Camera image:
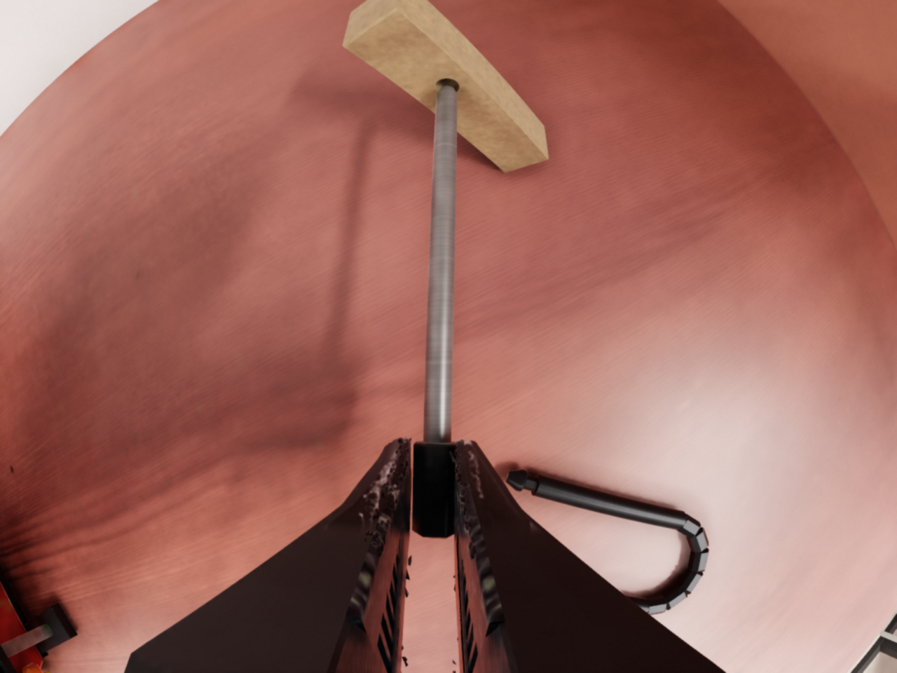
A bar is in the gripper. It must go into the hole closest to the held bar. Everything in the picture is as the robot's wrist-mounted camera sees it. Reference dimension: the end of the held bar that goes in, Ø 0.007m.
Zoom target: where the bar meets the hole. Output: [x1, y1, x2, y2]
[410, 50, 510, 150]
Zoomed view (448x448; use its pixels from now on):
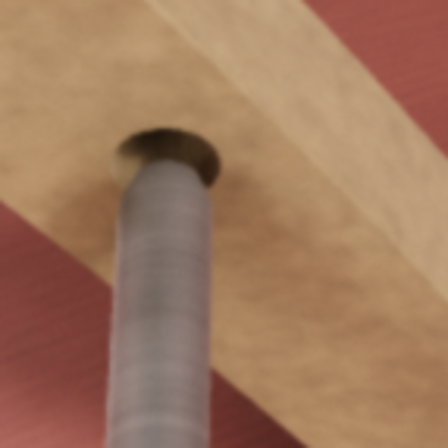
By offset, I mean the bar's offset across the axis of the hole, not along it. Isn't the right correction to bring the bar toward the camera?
No
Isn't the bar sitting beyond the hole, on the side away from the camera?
No
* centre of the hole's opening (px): (165, 165)
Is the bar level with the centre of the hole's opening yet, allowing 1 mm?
no
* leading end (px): (166, 181)
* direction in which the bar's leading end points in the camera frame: [0.02, -0.98, 0.18]
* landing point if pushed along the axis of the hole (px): (166, 151)
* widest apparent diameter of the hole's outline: 111 px
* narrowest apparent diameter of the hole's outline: 73 px
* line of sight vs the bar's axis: 45°
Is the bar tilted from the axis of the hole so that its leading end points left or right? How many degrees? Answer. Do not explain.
1° right
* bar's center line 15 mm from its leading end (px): (161, 325)
